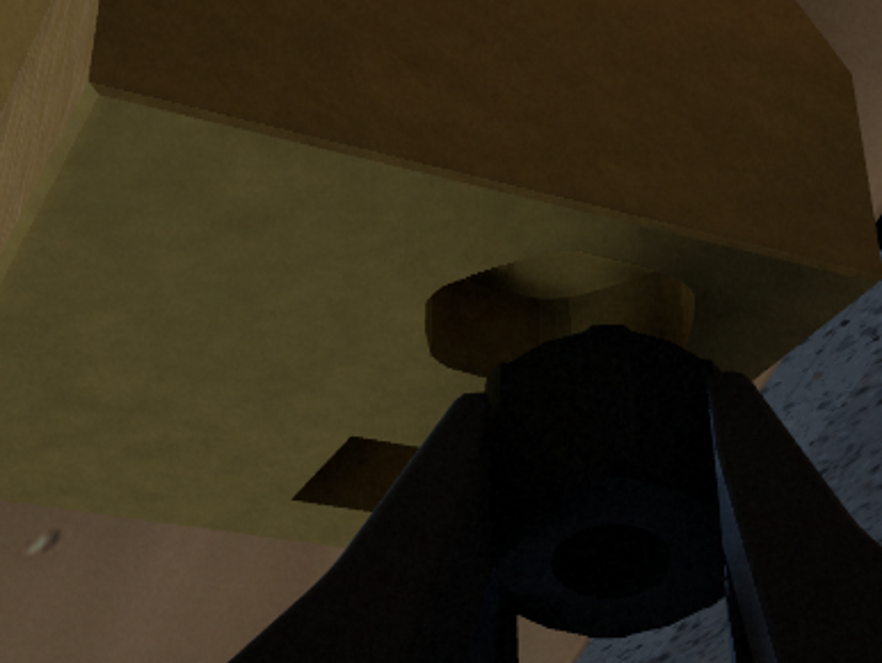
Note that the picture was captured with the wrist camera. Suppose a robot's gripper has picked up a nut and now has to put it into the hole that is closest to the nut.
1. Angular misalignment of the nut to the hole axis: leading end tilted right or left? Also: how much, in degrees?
1 degree right
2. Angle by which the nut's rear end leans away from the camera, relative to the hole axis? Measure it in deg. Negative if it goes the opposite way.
-16
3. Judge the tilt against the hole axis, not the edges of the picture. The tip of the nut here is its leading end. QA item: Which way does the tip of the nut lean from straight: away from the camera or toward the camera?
The tip leans 16° away from the camera.
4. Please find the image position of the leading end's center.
(604, 406)
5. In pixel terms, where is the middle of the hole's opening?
(559, 325)
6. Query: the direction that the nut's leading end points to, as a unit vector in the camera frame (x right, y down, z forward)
[-0.05, -0.65, 0.76]
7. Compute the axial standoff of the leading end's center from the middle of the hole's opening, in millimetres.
8.0
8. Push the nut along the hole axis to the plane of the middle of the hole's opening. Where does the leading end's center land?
(599, 322)
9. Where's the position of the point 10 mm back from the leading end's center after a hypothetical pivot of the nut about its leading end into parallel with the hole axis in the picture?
(610, 519)
